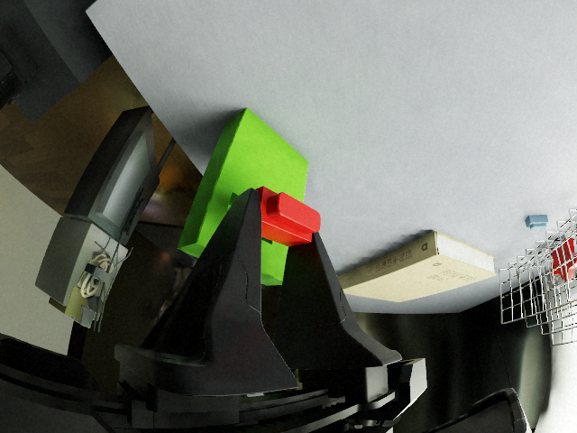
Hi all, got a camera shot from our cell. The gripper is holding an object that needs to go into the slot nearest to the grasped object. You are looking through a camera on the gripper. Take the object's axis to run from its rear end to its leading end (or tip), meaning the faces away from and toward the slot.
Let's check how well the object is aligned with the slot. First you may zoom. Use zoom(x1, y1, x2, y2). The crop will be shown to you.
zoom(190, 150, 380, 340)
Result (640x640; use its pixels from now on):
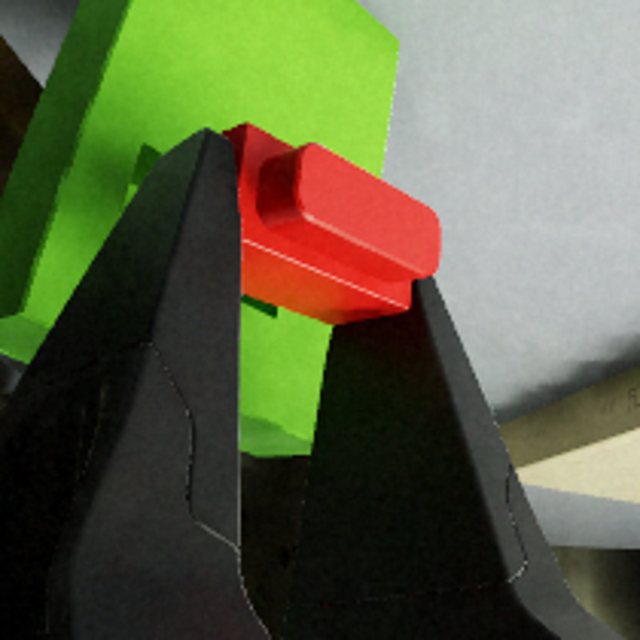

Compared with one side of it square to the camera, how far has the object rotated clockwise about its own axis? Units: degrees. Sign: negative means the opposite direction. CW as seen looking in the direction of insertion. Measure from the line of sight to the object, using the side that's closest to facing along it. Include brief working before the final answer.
Across its leading end, its midline runs from (248, 296) to (260, 197)
Square to the camera, that would run from (268, 297) to (240, 194)
So it's rolled about 30° clockwise
=> 30

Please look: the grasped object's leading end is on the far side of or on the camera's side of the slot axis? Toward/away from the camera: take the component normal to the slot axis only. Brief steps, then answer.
Leading end at (254, 245), slot at (211, 234)
Gap along the axis ≈ 19.2 mm
Pushed straight in, it lands at (169, 270)
Its miss has a component of 50.2 px towards the camera
Scale that way ≈ 4.78 px/mm
Offset = 50.2 / 4.78 = 10.5 mm
=> Camera's side

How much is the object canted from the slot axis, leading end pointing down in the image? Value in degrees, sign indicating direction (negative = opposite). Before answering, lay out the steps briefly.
Leading end at (254, 245)
20 mm back along its center line: (364, 215)
If it were straight, that would be at (366, 213)
The difference has a component of 1.5 px down in the image
At about 8.17 px/mm, that's 1.5 / 8.17 = 0.2 mm
Its rear end leans asin(0.2 / 20) = 1° that way, so its leading end points up in the image
=> -1

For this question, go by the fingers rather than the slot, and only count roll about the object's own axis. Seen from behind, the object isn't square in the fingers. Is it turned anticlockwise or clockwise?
anticlockwise

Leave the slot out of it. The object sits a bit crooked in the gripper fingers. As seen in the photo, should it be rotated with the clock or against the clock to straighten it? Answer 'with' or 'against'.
with

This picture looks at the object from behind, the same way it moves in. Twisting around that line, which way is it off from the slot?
Counterclockwise.

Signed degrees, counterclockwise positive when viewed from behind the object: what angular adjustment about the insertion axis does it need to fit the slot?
-7

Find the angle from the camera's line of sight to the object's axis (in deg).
44 degrees

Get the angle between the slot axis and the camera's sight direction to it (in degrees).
42 degrees

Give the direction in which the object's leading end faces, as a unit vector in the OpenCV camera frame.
[-0.73, 0.20, 0.65]
